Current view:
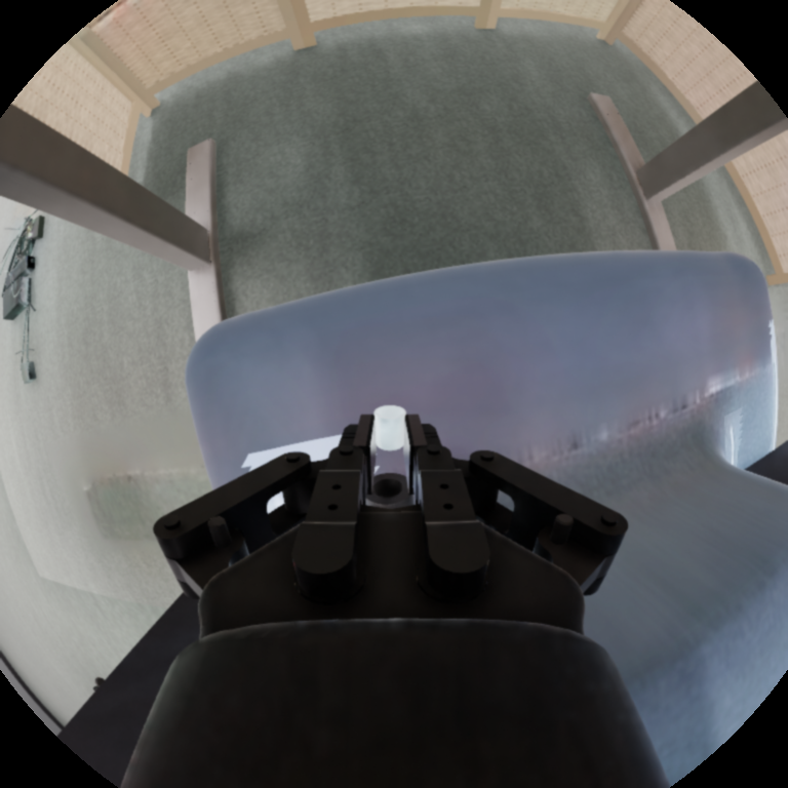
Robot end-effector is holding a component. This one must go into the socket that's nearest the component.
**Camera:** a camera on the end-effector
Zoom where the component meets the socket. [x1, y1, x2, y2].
[330, 400, 470, 540]
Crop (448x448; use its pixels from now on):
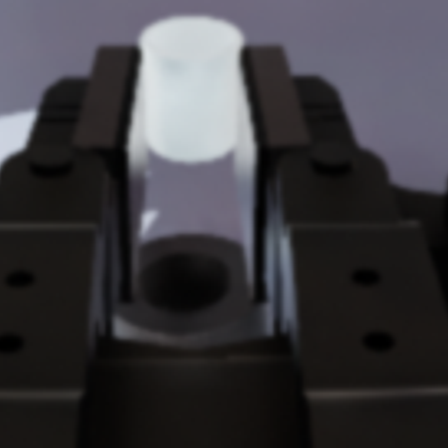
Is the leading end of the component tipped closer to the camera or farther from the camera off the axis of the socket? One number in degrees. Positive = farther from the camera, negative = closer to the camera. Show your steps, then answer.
Leading end at (192, 141)
10 mm back along its center line: (191, 82)
If it were straight, that would be at (187, 83)
The difference has a component of 0.4 px farther from the camera
At about 3.21 px/mm, that's 0.4 / 3.21 = 0.1 mm
Its back end leans asin(0.1 / 10) = 1° that way, so its leading end points closer to the camera
Final answer: -1
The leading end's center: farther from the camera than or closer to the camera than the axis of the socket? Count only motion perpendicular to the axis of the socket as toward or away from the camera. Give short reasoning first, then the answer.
Leading end at (192, 141), socket at (184, 281)
Gap along the axis ≈ 24.2 mm
Pushed straight in, it lands at (202, 266)
Its miss has a component of 12.9 px farther from the camera
Scale that way ≈ 3.81 px/mm
Offset = 12.9 / 3.81 = 3.4 mm
Final answer: Farther
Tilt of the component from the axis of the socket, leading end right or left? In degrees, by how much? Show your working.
Leading end at (192, 141)
10 mm back along its center line: (191, 82)
If it were straight, that would be at (187, 83)
The difference has a component of 4.4 px right
At about 6.81 px/mm, that's 4.4 / 6.81 = 0.6 mm
Its back end leans asin(0.6 / 10) = 3° that way, so its leading end points left
Final answer: Left, 3 degrees
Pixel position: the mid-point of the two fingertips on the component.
(191, 124)
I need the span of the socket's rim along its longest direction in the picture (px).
96 px
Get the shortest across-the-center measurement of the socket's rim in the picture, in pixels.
59 px
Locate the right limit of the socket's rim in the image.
(232, 277)
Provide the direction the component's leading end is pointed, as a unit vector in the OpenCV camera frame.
[0.00, 0.93, 0.37]
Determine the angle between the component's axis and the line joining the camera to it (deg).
60 degrees
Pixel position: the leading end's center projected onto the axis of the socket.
(172, 154)
